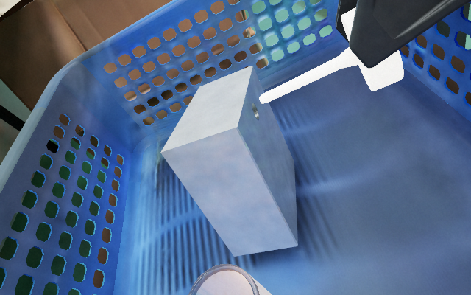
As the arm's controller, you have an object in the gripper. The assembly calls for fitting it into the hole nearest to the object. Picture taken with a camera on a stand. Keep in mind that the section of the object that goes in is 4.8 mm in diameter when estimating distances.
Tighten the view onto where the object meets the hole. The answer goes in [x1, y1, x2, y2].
[230, 50, 330, 150]
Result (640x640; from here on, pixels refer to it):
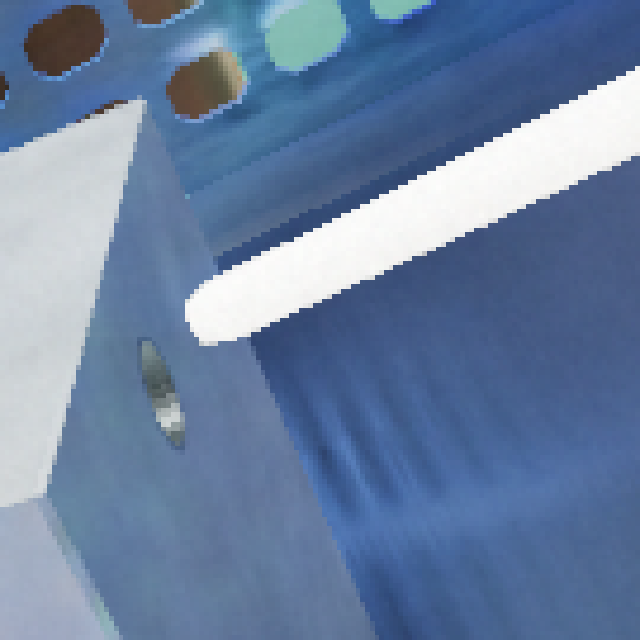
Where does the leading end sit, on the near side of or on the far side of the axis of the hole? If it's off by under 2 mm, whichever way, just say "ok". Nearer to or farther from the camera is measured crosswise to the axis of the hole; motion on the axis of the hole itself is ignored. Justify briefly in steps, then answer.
Leading end at [196, 323], hole at [162, 393]
Gap along the axis ≈ 5.1 mm
Pushed straight in, it lands at [133, 345]
Its miss has a component of 12.5 px to the near side
Scale that way ≈ 3.3 px/mm
Offset = 12.5 / 3.3 = 3.8 mm
Final answer: Near side
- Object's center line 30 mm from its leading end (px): [587, 135]
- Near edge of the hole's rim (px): [149, 398]
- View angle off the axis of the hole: 76 degrees
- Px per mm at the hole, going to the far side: 3.2
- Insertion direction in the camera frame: [-0.90, 0.28, 0.34]
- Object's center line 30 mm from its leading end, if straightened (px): [603, 177]
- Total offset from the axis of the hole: 5.6 mm
